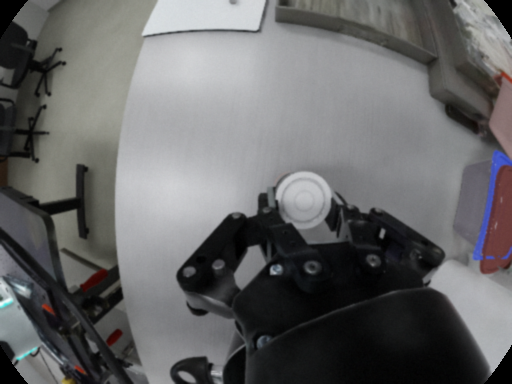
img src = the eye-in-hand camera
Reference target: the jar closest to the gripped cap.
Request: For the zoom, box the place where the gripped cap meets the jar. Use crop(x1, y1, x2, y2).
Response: crop(250, 140, 350, 240)
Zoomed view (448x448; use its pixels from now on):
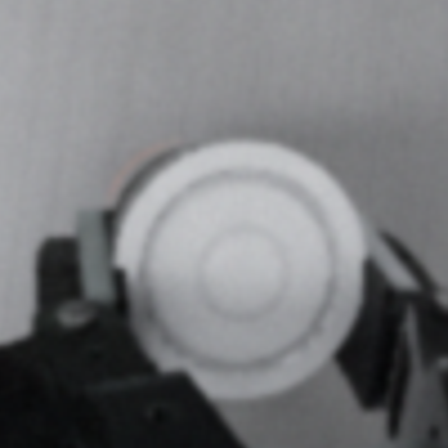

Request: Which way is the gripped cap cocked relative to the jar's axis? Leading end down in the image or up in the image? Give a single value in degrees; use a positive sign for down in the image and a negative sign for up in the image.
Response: -2
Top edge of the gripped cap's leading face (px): [230, 137]

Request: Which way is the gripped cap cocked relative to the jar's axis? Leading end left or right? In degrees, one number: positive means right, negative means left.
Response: -3
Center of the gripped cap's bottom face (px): [227, 260]
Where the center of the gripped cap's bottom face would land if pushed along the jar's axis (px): [219, 252]
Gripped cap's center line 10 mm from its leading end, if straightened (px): [237, 268]
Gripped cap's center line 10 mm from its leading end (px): [240, 270]
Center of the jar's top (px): [219, 253]
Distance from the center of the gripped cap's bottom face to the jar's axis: 0.2 mm
